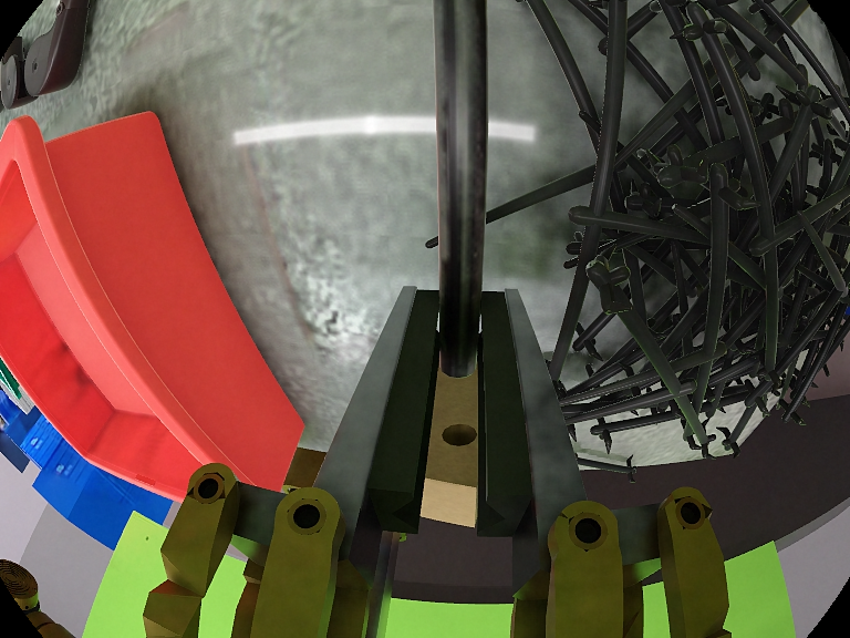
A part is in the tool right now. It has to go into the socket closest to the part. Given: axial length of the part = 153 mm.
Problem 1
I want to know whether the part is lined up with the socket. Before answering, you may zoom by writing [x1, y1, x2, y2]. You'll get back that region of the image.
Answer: [370, 260, 600, 490]
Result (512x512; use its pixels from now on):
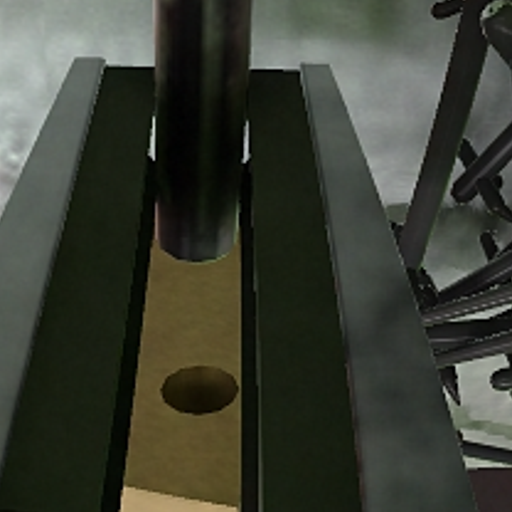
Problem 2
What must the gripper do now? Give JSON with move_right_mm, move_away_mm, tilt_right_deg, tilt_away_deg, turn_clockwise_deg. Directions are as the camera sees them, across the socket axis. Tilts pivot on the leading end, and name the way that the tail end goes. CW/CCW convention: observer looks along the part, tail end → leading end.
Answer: {"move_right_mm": -0.6, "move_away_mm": -3.7, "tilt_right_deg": -4, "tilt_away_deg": 0, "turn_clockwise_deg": 0}
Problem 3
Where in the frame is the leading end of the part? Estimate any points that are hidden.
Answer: (195, 246)
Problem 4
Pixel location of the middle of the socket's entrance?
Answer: (199, 389)
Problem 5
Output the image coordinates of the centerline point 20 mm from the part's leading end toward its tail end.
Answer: (199, 144)
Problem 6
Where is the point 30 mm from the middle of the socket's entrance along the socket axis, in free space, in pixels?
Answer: (194, 281)
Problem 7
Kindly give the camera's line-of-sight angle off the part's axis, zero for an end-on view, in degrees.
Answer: 46.0
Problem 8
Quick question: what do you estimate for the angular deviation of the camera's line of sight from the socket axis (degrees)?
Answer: 34.9
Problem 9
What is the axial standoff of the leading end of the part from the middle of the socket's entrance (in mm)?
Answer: 34.2
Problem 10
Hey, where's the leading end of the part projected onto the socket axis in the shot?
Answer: (193, 262)
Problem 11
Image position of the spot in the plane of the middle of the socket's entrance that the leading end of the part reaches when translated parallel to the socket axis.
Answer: (201, 373)
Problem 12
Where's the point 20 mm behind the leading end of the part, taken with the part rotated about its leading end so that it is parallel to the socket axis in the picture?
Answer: (190, 144)
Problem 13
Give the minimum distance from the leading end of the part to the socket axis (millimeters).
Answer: 3.7
